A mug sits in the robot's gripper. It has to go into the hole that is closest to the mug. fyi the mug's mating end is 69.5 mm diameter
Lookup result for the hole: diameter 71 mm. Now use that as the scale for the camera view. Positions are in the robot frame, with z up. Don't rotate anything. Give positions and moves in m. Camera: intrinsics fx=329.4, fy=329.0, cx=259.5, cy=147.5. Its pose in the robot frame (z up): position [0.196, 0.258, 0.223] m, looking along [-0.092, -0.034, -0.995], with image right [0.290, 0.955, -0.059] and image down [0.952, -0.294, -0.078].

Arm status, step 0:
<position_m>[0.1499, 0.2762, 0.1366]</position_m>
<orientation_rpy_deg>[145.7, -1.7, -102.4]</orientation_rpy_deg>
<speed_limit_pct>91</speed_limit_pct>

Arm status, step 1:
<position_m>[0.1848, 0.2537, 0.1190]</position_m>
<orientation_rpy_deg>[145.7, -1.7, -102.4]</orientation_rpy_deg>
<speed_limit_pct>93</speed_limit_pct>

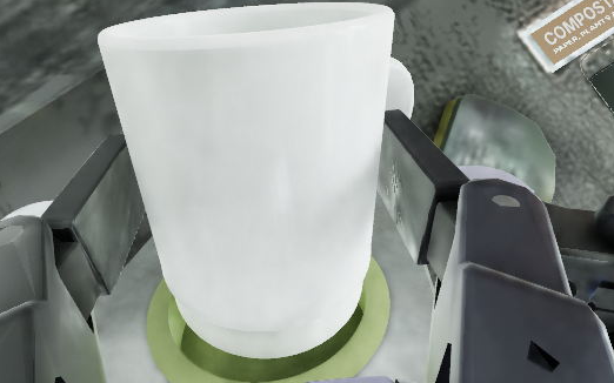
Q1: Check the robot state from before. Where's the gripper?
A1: [0.1848, 0.2537, 0.1190]
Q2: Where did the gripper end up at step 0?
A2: [0.1499, 0.2762, 0.1366]
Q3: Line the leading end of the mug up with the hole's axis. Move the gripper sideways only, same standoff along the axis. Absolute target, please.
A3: [0.1849, 0.2520, 0.1198]
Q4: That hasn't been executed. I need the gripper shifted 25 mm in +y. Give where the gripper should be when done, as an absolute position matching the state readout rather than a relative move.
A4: [0.1848, 0.2787, 0.1190]
